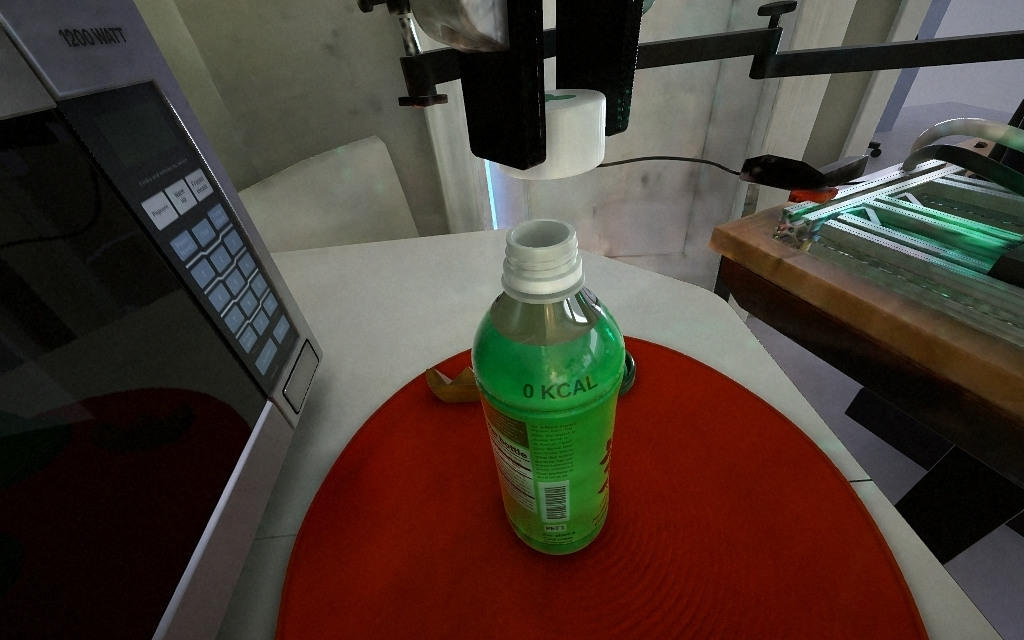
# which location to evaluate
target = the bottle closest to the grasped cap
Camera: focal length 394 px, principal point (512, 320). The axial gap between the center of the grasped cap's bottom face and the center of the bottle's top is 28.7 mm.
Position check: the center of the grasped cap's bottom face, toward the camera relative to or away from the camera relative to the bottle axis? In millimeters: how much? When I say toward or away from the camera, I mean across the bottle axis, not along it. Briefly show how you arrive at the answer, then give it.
Bottom at (549, 162), bottle at (540, 233)
Gap along the axis ≈ 28.7 mm
Pushed straight on, it lands at (553, 251)
Its miss has a component of 18.9 px toward the camera
Scale that way ≈ 1.35 px/mm
Offset = 18.9 / 1.35 = 14.0 mm
Answer: 14.0 mm toward
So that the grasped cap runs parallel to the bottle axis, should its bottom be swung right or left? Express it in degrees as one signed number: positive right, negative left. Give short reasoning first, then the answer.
Bottom at (549, 162)
10 mm back along its center line: (548, 124)
If it were straight, that would be at (548, 124)
The difference has a component of 0.2 px left
At about 3.7 px/mm, that's 0.2 / 3.7 = 0.1 mm
Its upper end leans asin(0.1 / 10) = 1° that way, so its bottom points right
Answer: -1
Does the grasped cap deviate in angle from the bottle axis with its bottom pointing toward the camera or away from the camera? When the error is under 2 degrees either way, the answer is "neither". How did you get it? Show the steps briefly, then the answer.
If it were straight, the grasped cap would be seen about 73° from end-on
It's seen about 73° from end-on
Its upper end leans 73 - 73 = 0°
Answer: neither
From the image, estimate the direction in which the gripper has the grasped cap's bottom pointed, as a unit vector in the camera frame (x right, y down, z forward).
[0.10, 0.78, 0.61]
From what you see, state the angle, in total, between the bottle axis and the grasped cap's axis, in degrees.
0
